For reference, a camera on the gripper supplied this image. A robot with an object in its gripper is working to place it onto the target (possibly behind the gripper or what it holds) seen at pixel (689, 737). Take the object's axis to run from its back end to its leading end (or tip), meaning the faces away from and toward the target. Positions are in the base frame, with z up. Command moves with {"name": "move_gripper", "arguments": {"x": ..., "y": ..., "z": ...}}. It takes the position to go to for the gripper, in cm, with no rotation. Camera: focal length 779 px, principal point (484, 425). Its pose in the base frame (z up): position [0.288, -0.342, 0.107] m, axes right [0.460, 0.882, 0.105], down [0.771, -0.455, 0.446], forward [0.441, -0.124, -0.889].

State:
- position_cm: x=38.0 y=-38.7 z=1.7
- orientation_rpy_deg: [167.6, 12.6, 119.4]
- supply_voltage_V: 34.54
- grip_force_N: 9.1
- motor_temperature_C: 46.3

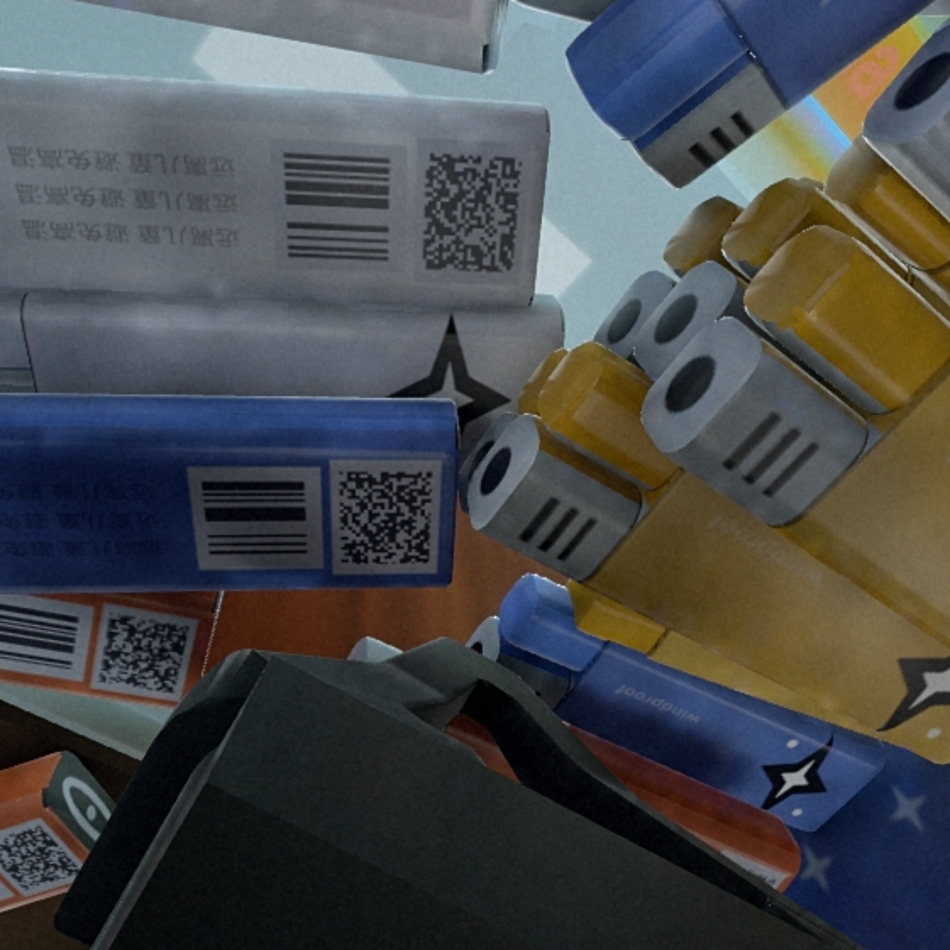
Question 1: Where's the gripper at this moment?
x=38.0 y=-38.7 z=1.7

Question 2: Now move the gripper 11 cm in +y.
{"name": "move_gripper", "arguments": {"x": 38.0, "y": -27.7, "z": 1.7}}

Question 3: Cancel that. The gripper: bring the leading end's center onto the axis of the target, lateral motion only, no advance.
{"name": "move_gripper", "arguments": {"x": 39.2, "y": -36.3, "z": 1.7}}
